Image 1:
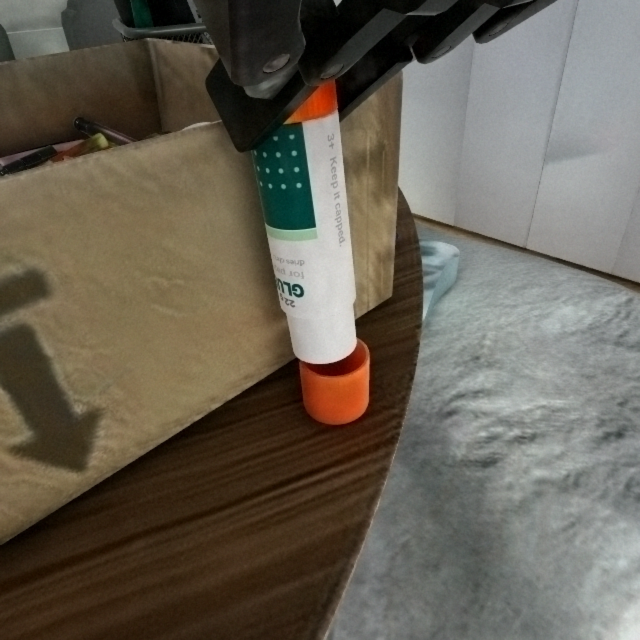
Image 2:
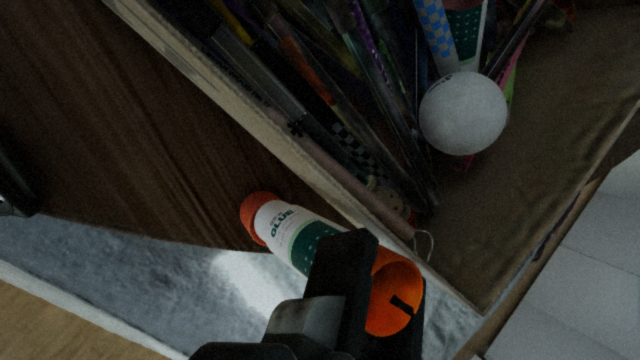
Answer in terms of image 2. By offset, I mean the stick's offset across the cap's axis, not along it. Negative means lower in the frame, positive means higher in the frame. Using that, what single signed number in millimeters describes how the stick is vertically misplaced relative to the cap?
+3.2 mm
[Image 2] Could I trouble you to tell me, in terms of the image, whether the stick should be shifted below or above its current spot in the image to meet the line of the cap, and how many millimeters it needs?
Below, 3.2 mm
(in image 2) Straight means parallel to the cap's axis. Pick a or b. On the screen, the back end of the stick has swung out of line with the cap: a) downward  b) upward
b
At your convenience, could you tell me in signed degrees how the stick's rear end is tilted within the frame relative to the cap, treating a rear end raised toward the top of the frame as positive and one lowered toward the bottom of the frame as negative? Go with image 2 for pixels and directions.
+4.2°
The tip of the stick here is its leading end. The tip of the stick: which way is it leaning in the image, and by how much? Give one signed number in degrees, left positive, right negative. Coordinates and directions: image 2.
4.5°
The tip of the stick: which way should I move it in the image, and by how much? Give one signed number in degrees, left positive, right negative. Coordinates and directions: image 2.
-4.5°
